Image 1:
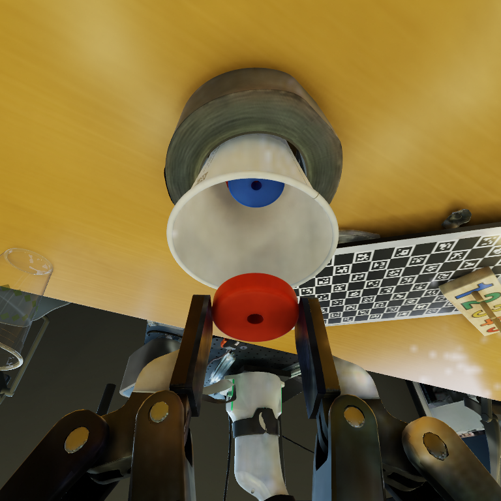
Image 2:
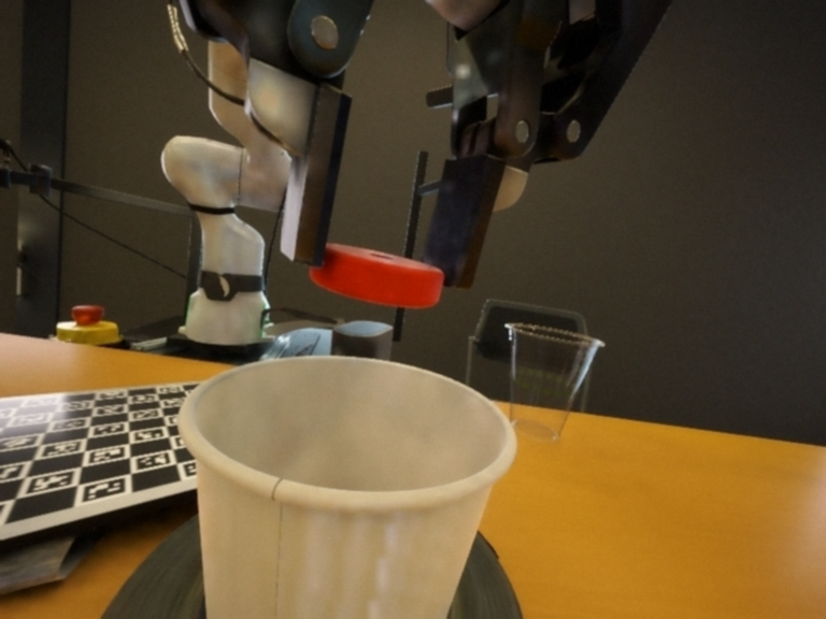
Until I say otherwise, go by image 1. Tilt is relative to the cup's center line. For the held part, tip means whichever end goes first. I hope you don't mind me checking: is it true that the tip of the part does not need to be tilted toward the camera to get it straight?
No
